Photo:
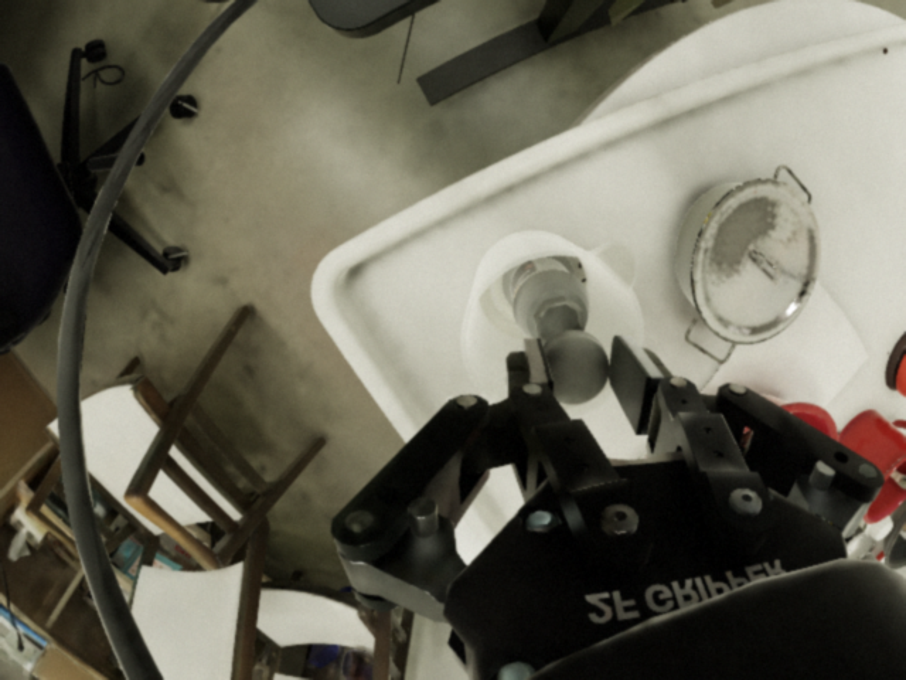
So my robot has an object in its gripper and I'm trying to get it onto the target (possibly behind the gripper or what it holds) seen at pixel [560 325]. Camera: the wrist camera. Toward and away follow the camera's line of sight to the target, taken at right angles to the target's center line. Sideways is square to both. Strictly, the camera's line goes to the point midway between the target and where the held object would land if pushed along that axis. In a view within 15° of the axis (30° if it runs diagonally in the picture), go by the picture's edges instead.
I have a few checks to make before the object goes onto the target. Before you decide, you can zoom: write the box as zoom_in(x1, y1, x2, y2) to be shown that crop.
zoom_in(500, 270, 650, 420)
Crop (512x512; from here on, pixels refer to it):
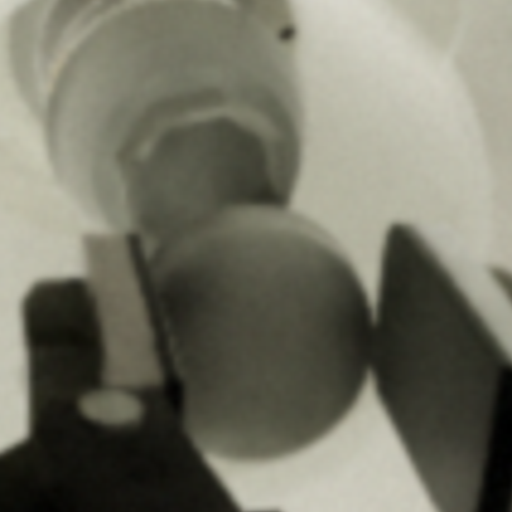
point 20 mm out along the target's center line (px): x=238, y=253

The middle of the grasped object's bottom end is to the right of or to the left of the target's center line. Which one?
left

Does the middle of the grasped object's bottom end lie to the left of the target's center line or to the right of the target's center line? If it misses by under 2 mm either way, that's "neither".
left

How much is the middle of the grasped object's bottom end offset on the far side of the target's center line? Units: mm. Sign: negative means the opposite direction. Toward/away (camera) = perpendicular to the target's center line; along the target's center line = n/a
5

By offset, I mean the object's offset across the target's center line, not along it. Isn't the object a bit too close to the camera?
No
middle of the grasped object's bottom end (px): x=246, y=328
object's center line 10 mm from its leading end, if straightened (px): x=264, y=370
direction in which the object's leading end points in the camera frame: [0.06, -0.26, 0.97]
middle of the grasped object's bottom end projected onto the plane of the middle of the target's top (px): x=201, y=226

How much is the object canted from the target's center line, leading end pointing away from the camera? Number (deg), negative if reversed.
9.2
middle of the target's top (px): x=207, y=189
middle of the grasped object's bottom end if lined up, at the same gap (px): x=254, y=287
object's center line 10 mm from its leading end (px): x=263, y=356
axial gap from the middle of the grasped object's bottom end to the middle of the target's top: 29 mm
